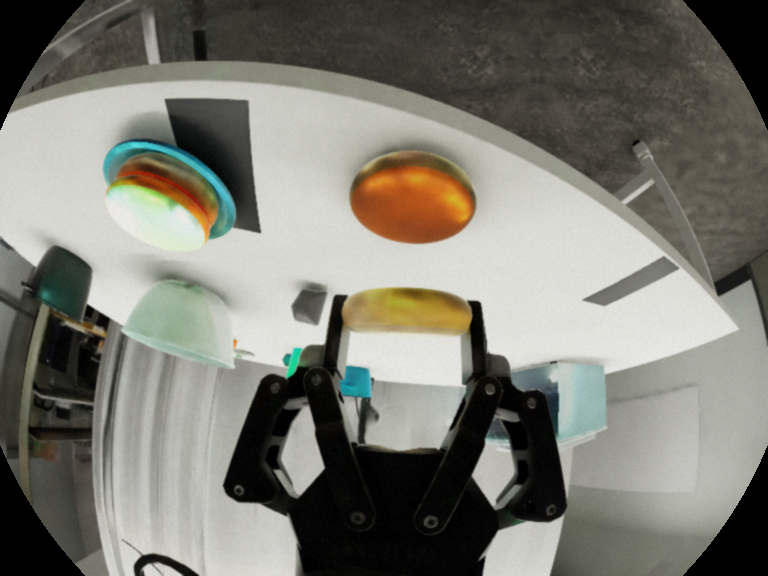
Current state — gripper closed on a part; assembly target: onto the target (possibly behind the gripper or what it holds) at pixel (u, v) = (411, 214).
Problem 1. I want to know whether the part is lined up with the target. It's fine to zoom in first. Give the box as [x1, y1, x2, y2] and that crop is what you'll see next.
[240, 100, 550, 410]
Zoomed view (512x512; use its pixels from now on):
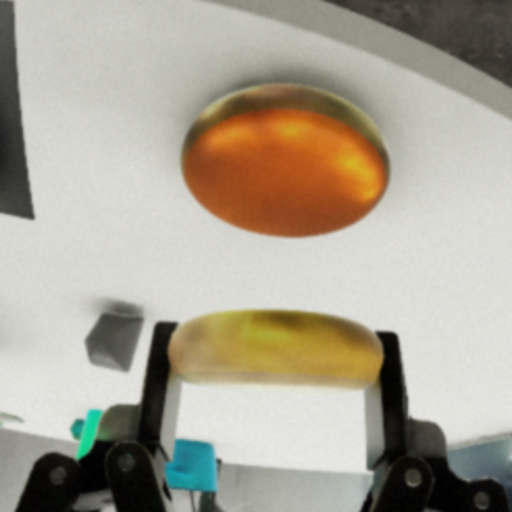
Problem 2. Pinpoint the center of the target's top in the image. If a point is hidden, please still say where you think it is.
(283, 189)
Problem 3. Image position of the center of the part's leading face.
(279, 325)
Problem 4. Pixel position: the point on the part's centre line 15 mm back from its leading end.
(277, 375)
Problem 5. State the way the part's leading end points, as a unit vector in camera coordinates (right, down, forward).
[0.06, -0.98, 0.21]
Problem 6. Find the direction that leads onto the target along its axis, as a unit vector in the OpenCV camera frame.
[0.07, -0.91, 0.41]
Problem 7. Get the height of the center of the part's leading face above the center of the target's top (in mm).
38 mm
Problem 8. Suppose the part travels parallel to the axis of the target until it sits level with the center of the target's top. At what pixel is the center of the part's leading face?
(282, 221)
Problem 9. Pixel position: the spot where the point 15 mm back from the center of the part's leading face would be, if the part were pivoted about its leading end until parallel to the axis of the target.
(277, 373)
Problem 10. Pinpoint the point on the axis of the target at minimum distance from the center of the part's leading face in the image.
(279, 300)
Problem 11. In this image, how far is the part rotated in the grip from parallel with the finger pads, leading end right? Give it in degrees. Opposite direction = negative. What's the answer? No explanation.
0
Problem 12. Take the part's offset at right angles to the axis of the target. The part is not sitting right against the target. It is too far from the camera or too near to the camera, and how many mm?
Too far from the camera, by 17 mm.
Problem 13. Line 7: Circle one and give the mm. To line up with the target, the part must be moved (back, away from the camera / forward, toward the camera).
Forward, toward the camera, 17 mm
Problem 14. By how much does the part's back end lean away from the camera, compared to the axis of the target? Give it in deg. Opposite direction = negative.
12
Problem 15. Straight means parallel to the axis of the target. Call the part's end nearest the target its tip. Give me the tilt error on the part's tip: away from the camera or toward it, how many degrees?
Toward the camera, 12°
